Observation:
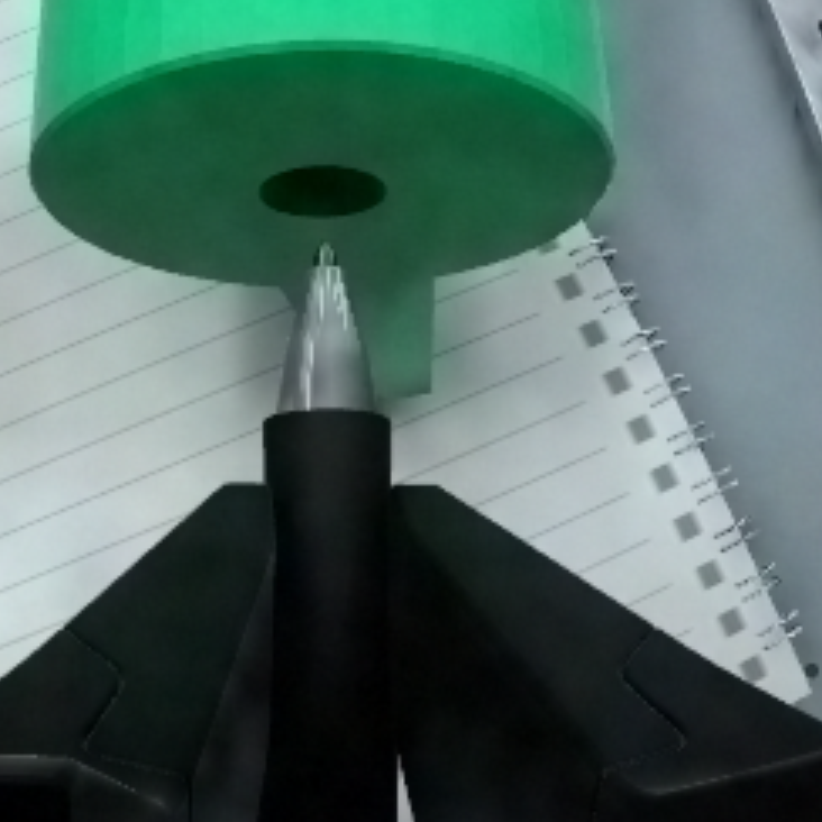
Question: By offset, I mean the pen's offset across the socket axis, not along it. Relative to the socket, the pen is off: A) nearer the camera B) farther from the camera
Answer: A
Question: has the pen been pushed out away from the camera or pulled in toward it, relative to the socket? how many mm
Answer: pulled in toward the camera, 4.6 mm
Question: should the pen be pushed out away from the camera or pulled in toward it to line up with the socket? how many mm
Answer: pushed out away from the camera, 4.6 mm
